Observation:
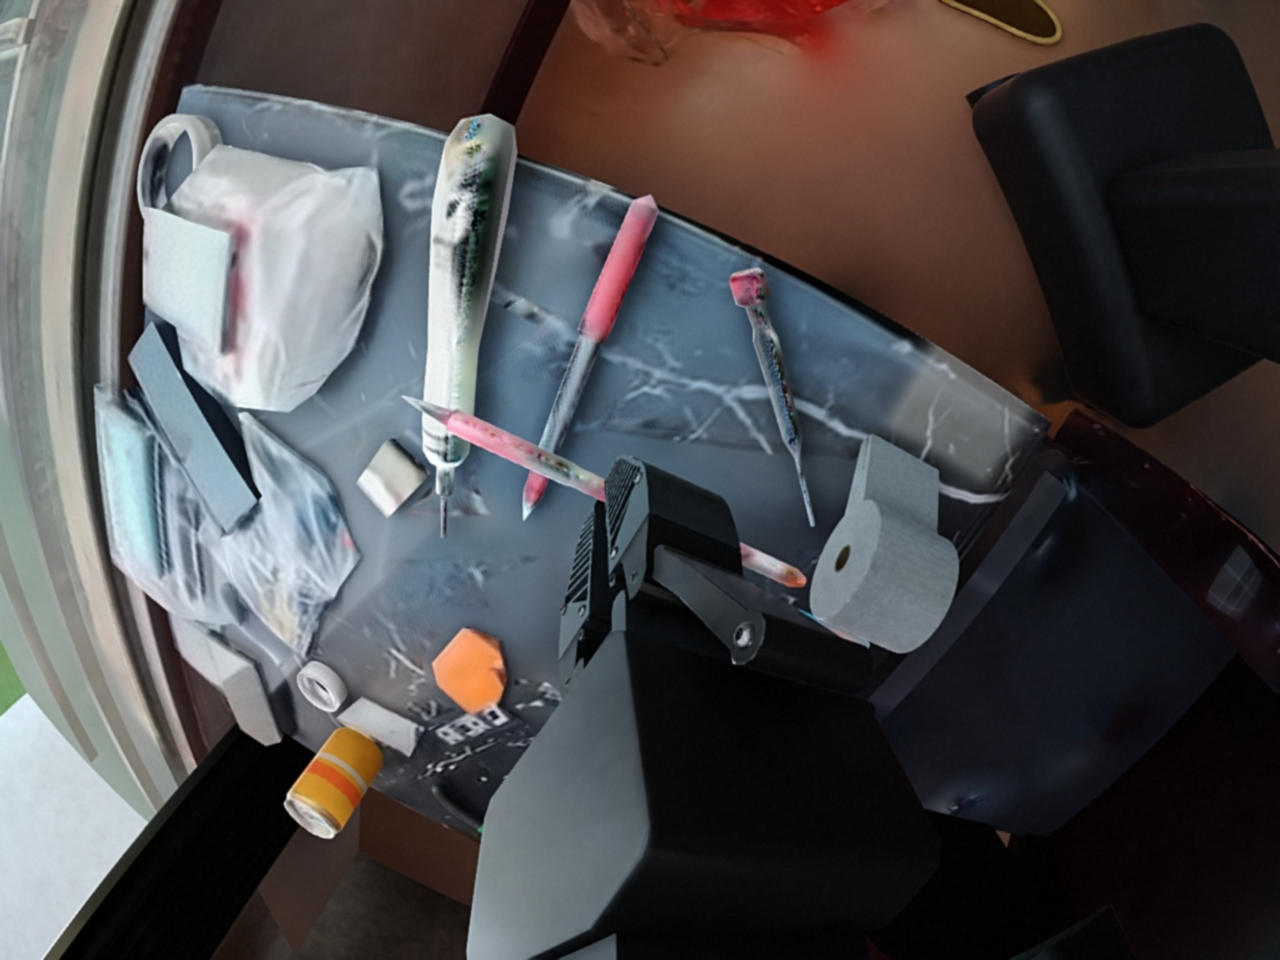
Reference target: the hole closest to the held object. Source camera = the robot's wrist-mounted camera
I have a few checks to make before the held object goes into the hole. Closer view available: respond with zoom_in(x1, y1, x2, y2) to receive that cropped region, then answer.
zoom_in(720, 520, 860, 660)
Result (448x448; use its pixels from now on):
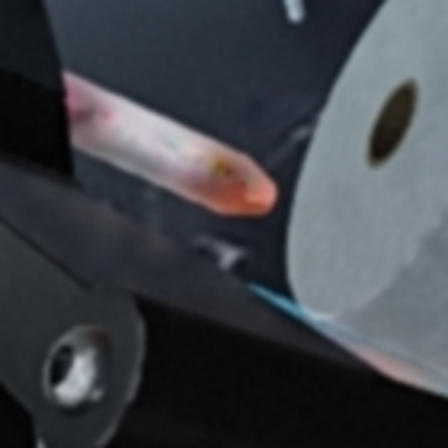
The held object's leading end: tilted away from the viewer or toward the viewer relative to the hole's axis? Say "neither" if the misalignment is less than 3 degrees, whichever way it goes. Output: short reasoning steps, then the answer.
If it were straight, the held object would be seen about 71° from end-on
It's seen about 61° from end-on
Its back end leans 71 - 61 = 10° toward the viewer, so its leading end points away from the viewer
Answer: away
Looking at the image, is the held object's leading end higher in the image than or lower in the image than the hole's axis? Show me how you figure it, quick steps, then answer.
Leading end at [266, 198], hole at [392, 123]
Gap along the axis ≈ 13.5 mm
Pushed straight in, it lands at [359, 241]
Its miss has a component of 120.5 px toward the bottom of the picture
Scale that way ≈ 8.11 px/mm
Offset = 120.5 / 8.11 = 14.9 mm
Answer: lower
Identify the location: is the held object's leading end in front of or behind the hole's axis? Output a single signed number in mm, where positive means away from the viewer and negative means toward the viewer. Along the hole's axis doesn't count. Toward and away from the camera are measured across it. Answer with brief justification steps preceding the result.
Leading end at [266, 198], hole at [392, 123]
Gap along the axis ≈ 13.5 mm
Pushed straight in, it lands at [359, 241]
Its miss has a component of 19.9 px toward the viewer
Scale that way ≈ 2.98 px/mm
Offset = 19.9 / 2.98 = 6.7 mm
Answer: -6.7
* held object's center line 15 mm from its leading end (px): [165, 153]
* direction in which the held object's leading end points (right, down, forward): [0.89, 0.42, 0.17]
